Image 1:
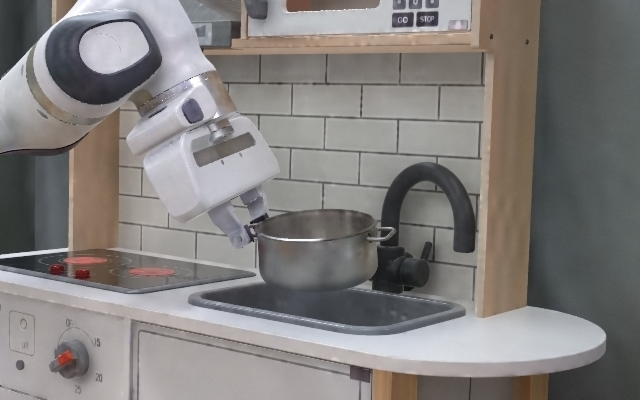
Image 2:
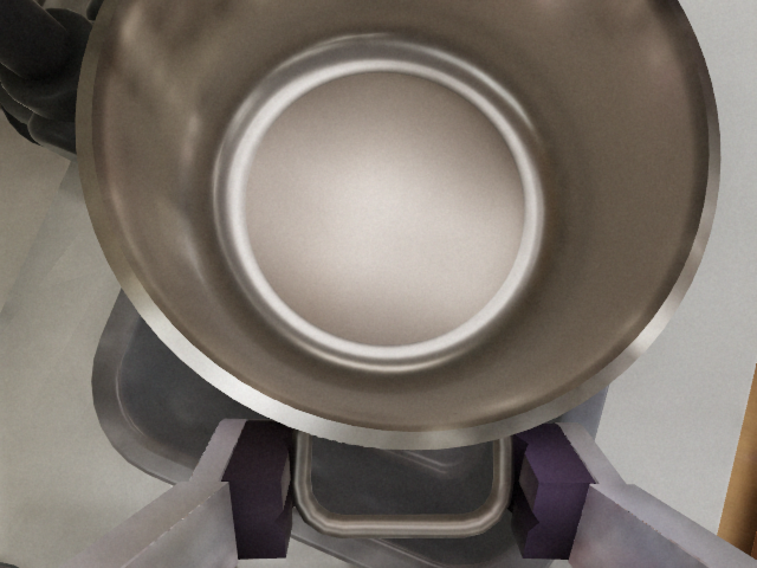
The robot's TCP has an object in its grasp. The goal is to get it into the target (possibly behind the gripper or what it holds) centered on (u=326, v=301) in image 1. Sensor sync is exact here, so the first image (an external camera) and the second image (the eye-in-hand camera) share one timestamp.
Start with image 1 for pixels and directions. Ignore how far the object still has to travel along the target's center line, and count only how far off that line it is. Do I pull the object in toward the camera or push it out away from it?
Pull it in toward the camera, 1.3 mm.
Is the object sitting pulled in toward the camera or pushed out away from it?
Pushed out away from the camera, 1.3 mm.
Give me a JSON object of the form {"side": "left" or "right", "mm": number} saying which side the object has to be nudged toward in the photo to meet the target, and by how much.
{"side": "right", "mm": 7.4}
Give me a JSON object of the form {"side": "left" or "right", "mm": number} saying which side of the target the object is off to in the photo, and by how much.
{"side": "left", "mm": 7.4}
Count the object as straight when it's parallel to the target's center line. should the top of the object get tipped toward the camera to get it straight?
no
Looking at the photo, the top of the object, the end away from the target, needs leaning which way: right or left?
right
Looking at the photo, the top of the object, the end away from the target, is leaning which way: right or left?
left
